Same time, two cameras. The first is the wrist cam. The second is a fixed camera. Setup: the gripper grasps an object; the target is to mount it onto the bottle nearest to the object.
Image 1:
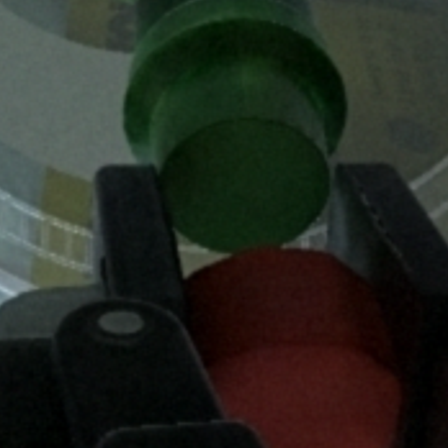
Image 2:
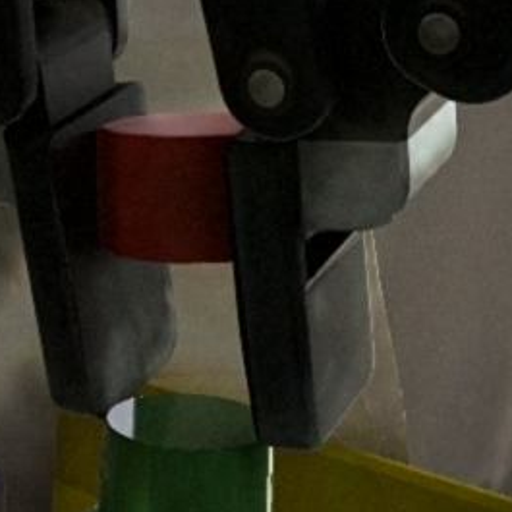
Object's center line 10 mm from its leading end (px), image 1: (281, 394)

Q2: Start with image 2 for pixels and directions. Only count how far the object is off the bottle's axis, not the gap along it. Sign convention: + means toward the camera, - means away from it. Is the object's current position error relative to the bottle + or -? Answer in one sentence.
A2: The error is -.

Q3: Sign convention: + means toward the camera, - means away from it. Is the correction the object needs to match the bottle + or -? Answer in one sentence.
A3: The correction is +.
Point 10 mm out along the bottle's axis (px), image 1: (249, 243)
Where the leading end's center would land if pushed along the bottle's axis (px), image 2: (191, 411)
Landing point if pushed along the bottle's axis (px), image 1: (251, 208)

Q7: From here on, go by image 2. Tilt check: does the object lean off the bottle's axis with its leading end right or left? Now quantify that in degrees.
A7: Right, 5°

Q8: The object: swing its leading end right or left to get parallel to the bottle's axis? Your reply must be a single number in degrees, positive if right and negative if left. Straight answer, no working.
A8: -5
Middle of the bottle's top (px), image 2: (189, 420)
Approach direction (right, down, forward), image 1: [0.05, -0.60, 0.80]
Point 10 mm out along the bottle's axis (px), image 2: (194, 339)
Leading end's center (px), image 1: (266, 329)
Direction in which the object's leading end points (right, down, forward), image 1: [-0.03, -0.59, 0.81]
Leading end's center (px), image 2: (200, 243)
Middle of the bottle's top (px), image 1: (243, 189)
